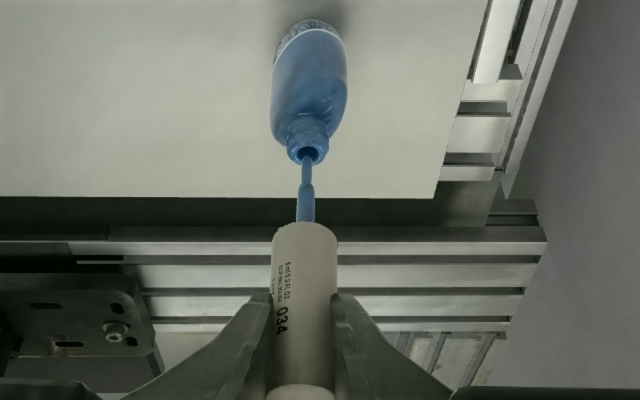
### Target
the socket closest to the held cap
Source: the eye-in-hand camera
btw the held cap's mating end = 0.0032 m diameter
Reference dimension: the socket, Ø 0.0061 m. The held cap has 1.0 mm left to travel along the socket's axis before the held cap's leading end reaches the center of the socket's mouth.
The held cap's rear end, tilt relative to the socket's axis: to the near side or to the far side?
Near side

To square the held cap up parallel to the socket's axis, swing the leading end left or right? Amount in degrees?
1° left

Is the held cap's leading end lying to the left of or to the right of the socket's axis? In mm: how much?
0 mm

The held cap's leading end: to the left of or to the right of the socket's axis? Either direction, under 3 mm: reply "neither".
neither
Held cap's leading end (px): (307, 156)
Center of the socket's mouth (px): (307, 154)
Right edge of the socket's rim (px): (318, 154)
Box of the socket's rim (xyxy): [297, 146, 318, 162]
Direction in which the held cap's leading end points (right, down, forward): [0.00, -0.70, 0.71]
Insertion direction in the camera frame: [-0.01, -0.75, 0.66]
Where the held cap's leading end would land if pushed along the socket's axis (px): (307, 154)
